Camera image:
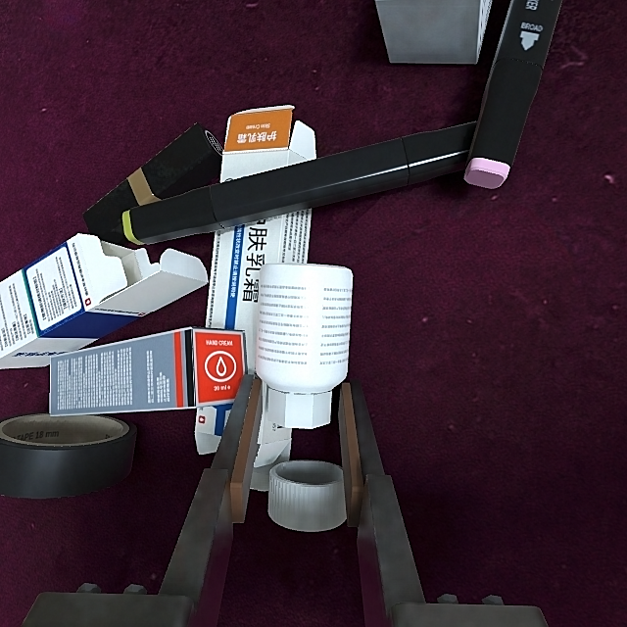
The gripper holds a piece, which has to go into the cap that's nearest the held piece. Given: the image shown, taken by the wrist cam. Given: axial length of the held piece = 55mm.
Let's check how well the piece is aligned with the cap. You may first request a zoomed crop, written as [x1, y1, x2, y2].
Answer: [150, 230, 470, 550]
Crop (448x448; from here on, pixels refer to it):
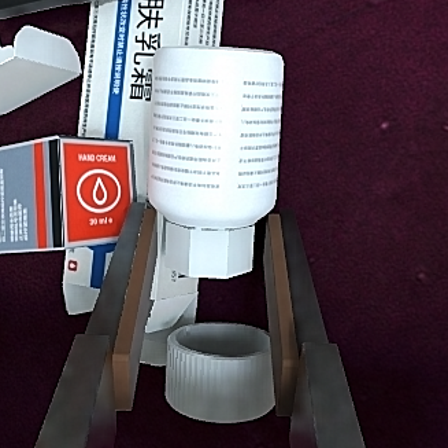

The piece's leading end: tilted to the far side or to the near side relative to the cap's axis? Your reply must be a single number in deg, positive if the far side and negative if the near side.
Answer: +7

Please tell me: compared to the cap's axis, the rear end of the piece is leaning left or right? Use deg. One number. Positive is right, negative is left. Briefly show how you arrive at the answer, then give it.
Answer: Leading end at (208, 263)
50 mm back along its center line: (218, 71)
If it were straight, that would be at (218, 72)
The difference has a component of 0.4 px right
At about 3.83 px/mm, that's 0.4 / 3.83 = 0.1 mm
Its rear end leans asin(0.1 / 50) = 0° that way
Answer: 0

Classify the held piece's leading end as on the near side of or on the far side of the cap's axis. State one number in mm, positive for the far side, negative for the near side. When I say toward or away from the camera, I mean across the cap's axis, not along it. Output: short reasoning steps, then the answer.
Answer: Leading end at (208, 263), cap at (223, 338)
Gap along the axis ≈ 19.7 mm
Pushed straight in, it lands at (205, 340)
Its miss has a component of 2.7 px to the near side
Scale that way ≈ 1.25 px/mm
Offset = 2.7 / 1.25 = 2.2 mm
Answer: -2.2
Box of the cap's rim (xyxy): [175, 323, 271, 355]
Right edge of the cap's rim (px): (272, 340)
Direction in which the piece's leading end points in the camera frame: [-0.05, 1.00, 0.07]
